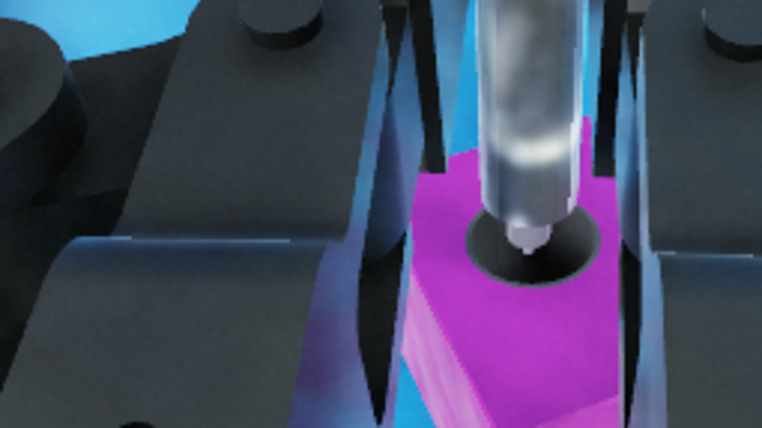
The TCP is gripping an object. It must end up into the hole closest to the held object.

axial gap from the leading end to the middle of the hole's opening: 5.0 mm
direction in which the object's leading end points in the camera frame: [0.00, 0.78, 0.63]
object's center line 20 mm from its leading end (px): x=529, y=131
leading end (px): x=528, y=252
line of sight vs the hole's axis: 46°
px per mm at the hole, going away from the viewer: 5.1
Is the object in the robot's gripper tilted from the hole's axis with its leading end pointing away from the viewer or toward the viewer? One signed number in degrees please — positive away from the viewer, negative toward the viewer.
1
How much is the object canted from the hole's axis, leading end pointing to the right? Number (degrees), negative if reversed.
-1
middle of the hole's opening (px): x=532, y=238
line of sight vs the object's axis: 44°
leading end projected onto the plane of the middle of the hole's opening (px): x=528, y=280
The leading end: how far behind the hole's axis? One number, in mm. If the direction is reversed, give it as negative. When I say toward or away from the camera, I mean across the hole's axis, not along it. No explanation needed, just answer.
-7.8
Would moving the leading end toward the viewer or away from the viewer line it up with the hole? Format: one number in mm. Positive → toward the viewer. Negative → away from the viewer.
-7.8
